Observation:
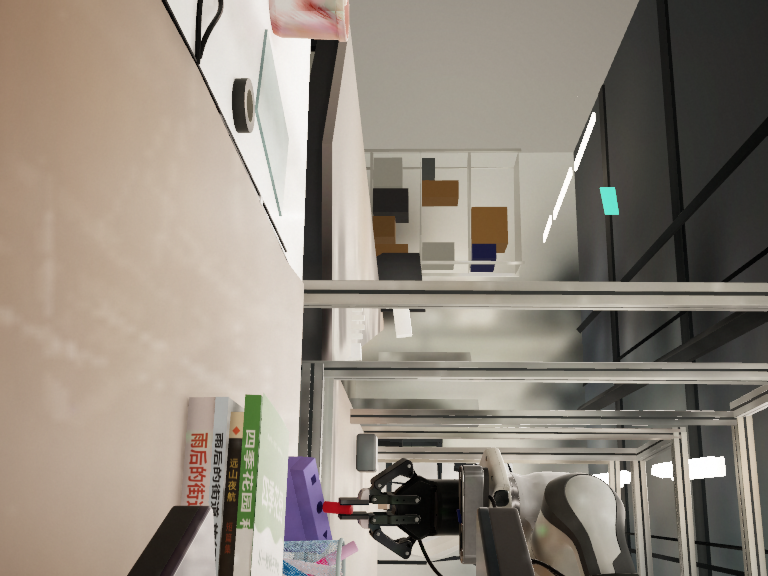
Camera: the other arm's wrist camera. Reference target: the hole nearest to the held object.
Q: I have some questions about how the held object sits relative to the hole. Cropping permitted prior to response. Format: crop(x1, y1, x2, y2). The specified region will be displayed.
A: crop(290, 450, 390, 550)
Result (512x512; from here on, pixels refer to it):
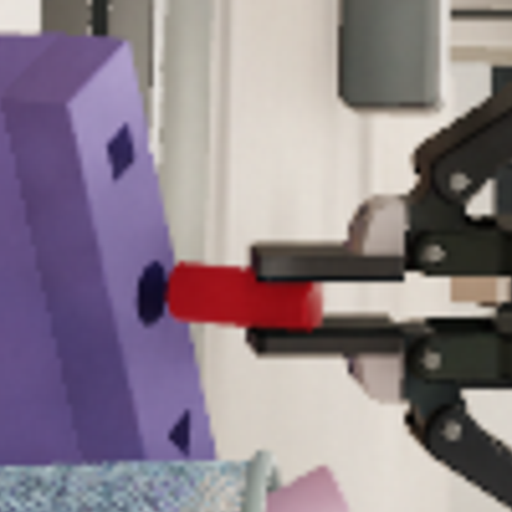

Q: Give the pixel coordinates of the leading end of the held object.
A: [175, 290]

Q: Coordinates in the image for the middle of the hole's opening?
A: [152, 293]

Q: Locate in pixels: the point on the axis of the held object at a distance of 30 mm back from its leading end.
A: [282, 300]

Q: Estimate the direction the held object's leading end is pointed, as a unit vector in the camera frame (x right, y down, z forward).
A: [-0.95, 0.00, 0.32]

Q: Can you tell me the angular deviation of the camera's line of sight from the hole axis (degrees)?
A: 60 deg

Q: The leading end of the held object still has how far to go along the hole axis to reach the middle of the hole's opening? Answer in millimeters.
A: 5.6 mm

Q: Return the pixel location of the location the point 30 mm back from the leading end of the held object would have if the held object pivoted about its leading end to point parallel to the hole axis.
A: [275, 303]

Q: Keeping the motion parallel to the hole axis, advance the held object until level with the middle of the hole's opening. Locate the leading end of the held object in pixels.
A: [156, 288]

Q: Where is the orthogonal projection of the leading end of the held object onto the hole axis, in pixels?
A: [170, 296]

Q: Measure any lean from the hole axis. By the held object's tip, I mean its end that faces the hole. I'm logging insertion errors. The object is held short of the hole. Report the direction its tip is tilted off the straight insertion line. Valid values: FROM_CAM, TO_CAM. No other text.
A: TO_CAM

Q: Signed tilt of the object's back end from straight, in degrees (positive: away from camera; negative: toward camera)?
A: +7°

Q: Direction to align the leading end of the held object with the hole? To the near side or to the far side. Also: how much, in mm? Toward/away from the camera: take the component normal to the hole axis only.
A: Can't tell exactly from this view: somewhere between 7.0 mm to the near side and 5.0 mm to the far side. I'd look again from closer, or from another side.
